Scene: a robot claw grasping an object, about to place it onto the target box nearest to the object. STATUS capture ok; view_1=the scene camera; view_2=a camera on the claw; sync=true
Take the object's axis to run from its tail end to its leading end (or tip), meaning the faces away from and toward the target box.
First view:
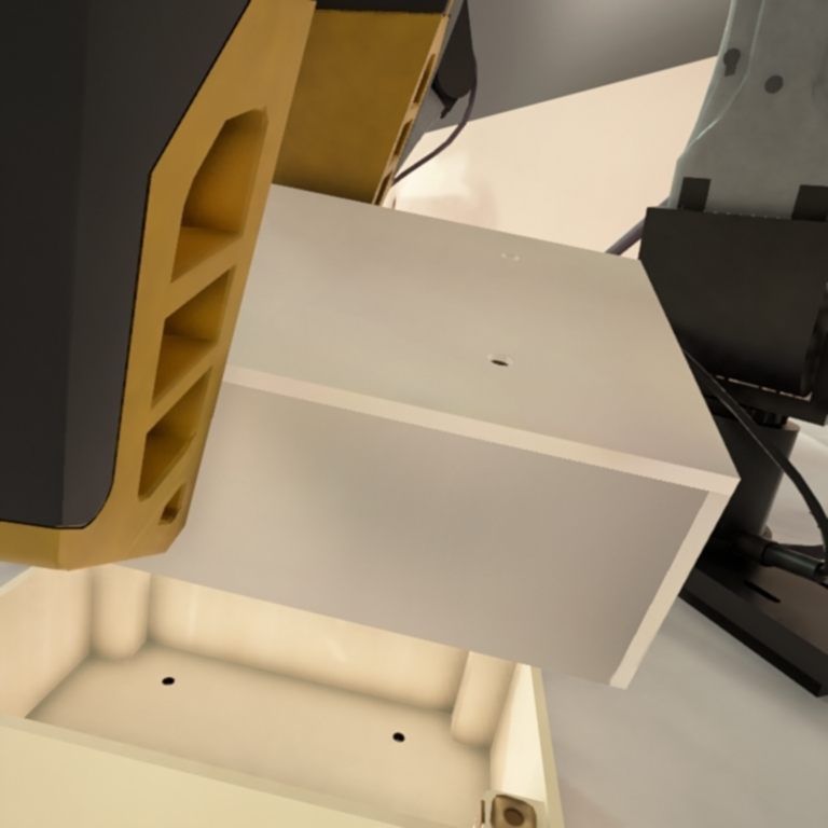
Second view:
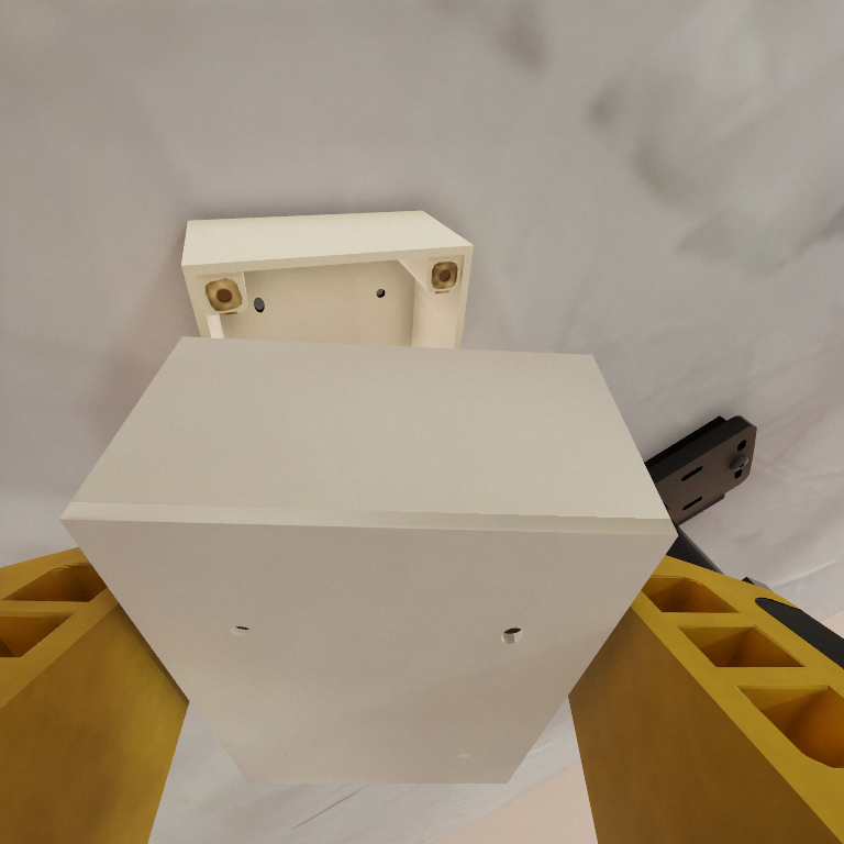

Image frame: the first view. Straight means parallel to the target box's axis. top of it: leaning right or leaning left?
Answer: left
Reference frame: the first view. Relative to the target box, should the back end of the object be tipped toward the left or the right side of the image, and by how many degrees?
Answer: Toward the right side, 4 degrees
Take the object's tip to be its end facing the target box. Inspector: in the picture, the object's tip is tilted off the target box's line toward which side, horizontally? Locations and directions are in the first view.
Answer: Right
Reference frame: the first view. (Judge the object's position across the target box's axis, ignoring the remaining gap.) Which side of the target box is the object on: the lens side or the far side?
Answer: the lens side
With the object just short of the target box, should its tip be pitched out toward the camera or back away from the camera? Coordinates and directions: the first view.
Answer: Out toward the camera
